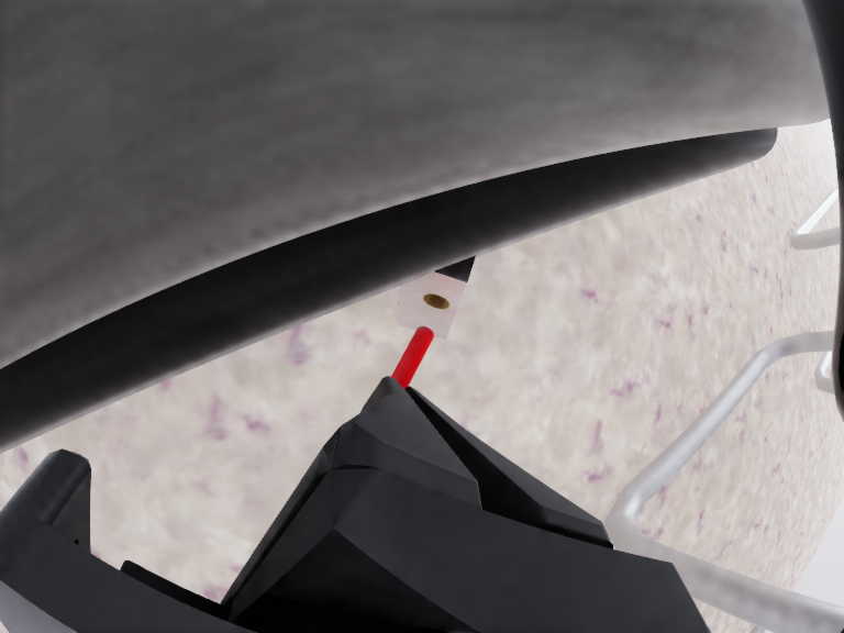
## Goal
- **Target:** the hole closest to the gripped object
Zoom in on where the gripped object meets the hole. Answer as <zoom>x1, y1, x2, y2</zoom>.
<zoom>360, 270, 510, 420</zoom>
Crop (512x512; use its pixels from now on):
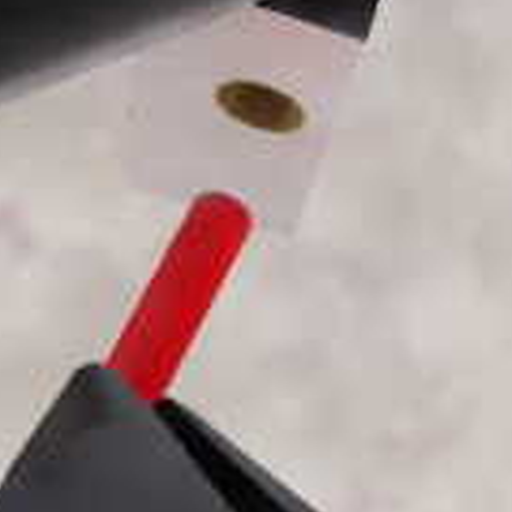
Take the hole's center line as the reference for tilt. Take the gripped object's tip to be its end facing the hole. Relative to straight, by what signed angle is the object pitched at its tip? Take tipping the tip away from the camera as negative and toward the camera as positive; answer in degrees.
+8°
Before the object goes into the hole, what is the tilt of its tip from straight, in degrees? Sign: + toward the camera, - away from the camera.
+8°
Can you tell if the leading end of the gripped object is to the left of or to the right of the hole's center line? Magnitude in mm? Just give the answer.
0.3 mm right
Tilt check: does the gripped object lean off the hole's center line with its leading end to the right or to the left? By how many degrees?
8° right
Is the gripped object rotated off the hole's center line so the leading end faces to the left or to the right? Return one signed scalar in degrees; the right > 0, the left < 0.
+8
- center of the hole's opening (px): (259, 107)
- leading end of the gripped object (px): (231, 199)
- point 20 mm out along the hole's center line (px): (197, 284)
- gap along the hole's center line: 11.1 mm
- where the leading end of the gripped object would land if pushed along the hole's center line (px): (265, 103)
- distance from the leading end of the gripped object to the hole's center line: 1.2 mm
